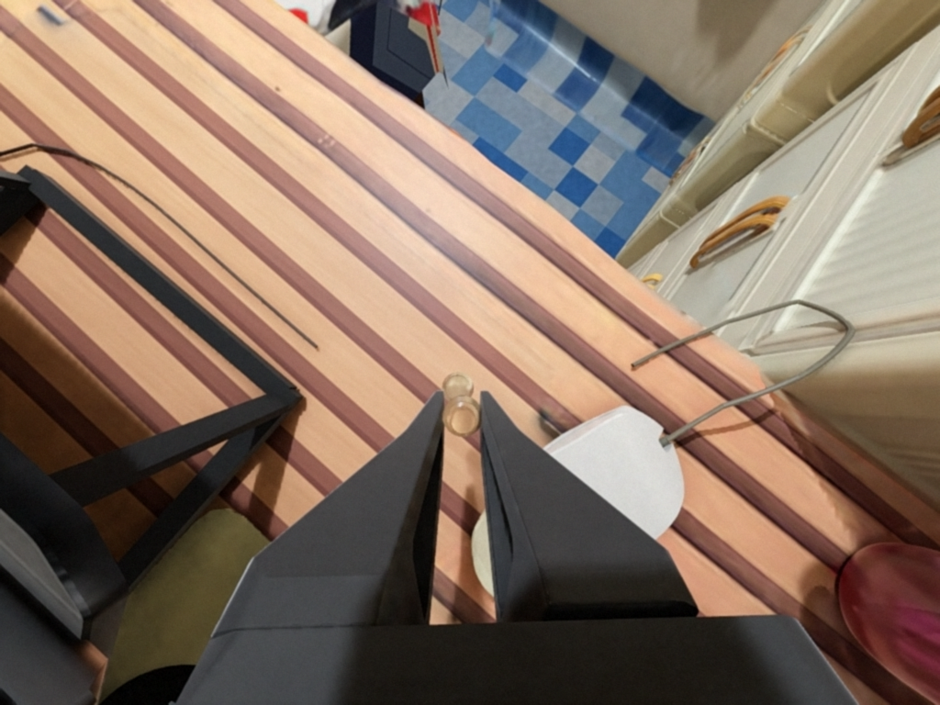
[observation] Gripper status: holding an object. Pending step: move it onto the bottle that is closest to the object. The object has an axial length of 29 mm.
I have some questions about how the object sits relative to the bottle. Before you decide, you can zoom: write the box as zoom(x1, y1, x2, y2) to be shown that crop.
zoom(400, 340, 520, 460)
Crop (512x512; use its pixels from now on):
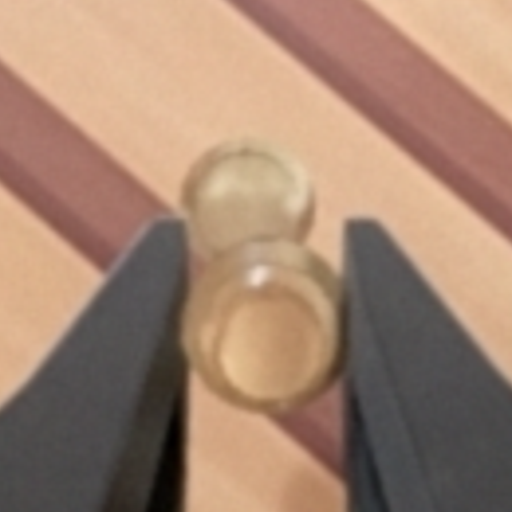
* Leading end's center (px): [267, 312]
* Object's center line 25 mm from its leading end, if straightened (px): [263, 338]
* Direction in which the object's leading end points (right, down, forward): [-0.03, 0.11, 0.99]

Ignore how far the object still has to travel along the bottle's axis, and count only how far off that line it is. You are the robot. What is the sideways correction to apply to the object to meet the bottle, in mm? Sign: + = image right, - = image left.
-2.2 mm
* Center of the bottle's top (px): [244, 205]

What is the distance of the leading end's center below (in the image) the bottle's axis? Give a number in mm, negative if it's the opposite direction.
9.6

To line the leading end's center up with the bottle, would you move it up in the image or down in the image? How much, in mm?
Up, 9.6 mm
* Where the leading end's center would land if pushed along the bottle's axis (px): [267, 310]

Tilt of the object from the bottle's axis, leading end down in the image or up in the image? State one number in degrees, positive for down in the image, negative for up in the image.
-1
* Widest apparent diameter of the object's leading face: 156 px
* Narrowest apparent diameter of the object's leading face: 152 px

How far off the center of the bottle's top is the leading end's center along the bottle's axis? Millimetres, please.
Hard to tell when looking along the axis: probably 0 to 9 mm. A look from the side would settle it.
